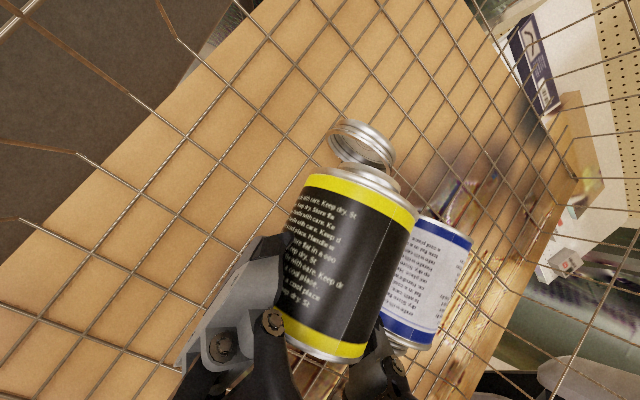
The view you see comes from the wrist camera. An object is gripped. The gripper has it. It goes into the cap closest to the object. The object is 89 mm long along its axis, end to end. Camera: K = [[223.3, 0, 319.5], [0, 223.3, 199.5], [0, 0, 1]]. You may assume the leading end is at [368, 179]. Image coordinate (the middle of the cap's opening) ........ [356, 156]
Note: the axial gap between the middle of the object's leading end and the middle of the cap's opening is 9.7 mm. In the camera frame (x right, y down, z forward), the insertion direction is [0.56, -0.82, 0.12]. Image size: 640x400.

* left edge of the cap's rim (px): [327, 138]
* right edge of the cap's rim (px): [384, 175]
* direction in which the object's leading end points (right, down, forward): [0.43, -0.89, 0.16]
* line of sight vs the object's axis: 71°
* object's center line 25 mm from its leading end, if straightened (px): [346, 213]
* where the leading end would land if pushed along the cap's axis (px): [376, 166]
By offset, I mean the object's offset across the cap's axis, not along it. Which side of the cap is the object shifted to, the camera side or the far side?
The camera side, 5 mm.
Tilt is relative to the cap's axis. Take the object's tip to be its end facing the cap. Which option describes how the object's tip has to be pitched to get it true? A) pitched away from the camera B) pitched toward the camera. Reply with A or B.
B
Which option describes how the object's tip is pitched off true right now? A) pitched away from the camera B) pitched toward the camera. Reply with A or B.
A
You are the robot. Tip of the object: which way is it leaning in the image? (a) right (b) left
b
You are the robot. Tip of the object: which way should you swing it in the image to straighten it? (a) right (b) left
a
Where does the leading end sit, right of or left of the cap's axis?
right
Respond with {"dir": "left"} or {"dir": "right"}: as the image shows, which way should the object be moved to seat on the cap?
{"dir": "left"}
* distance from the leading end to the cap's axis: 15 mm
